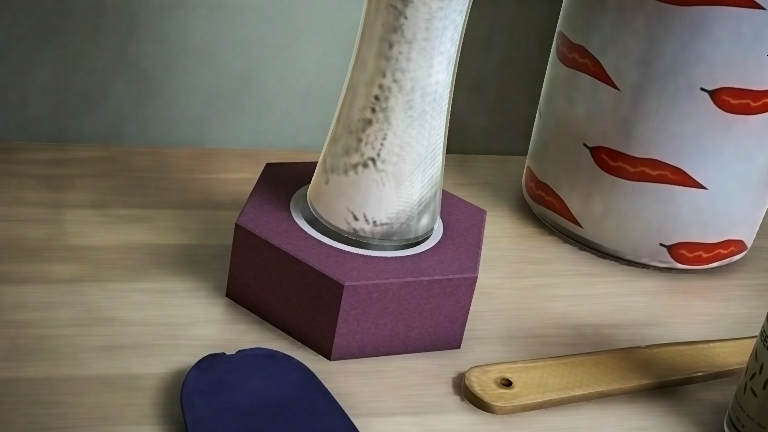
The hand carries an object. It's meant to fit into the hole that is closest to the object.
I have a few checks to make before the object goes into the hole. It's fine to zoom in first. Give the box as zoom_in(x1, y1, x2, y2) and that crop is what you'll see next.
zoom_in(200, 0, 610, 410)
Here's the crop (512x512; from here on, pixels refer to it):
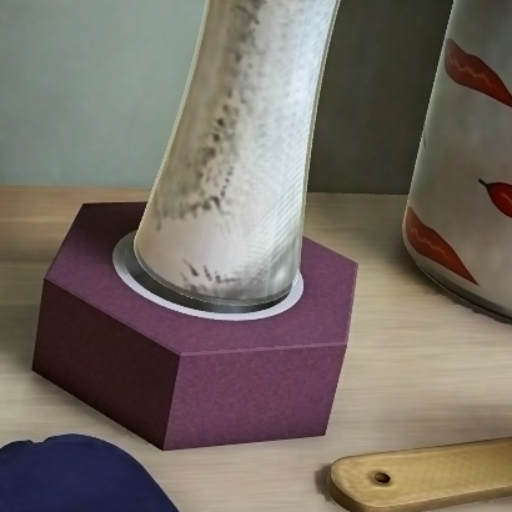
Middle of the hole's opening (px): x=208, y=268
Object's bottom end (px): x=216, y=259
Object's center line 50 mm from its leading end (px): x=242, y=139
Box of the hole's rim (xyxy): [124, 227, 291, 313]
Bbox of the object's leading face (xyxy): [133, 215, 298, 307]
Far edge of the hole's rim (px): x=216, y=230
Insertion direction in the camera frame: [-0.17, 0.86, 0.47]
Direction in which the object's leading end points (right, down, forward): [-0.19, 0.83, 0.52]
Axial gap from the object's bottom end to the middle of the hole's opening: 3.9 mm
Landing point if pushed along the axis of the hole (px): x=214, y=268
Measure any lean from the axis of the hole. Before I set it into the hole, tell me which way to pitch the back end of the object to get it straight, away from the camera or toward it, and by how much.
Away from the camera by 3°
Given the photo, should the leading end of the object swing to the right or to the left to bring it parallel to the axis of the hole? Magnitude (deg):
Right, 1°
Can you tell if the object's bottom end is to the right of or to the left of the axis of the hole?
Right
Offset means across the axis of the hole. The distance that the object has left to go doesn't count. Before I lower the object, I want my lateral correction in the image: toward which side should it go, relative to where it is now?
The left.
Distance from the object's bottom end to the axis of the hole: 2.5 mm
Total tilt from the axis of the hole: 3°
